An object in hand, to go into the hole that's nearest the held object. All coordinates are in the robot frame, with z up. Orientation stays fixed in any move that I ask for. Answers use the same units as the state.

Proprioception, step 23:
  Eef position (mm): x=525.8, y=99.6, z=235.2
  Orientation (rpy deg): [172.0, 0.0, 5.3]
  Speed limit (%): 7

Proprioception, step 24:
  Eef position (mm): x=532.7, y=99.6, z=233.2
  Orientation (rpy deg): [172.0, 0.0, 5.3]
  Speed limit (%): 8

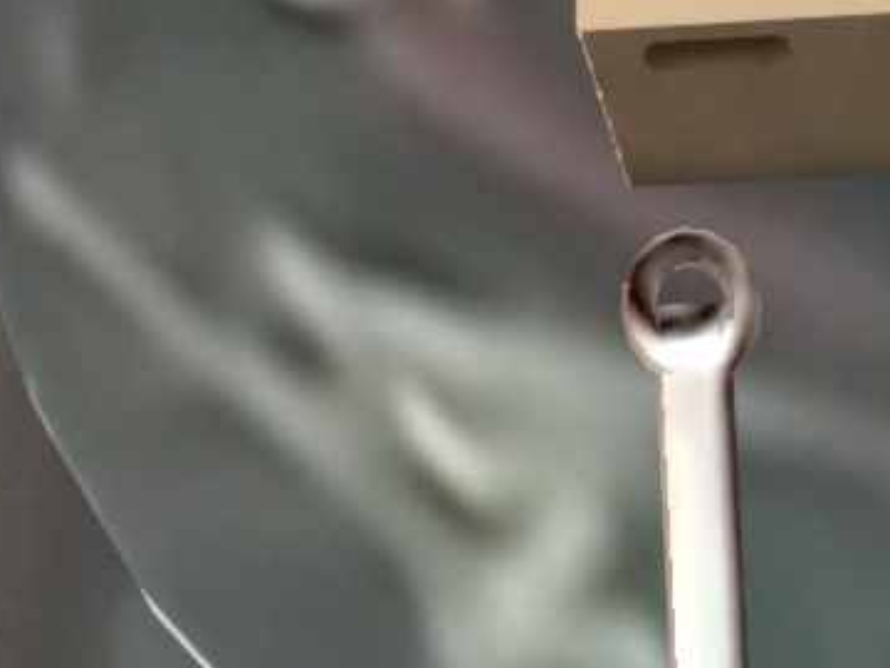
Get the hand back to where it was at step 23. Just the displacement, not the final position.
x=-6.9, y=0.0, z=2.0
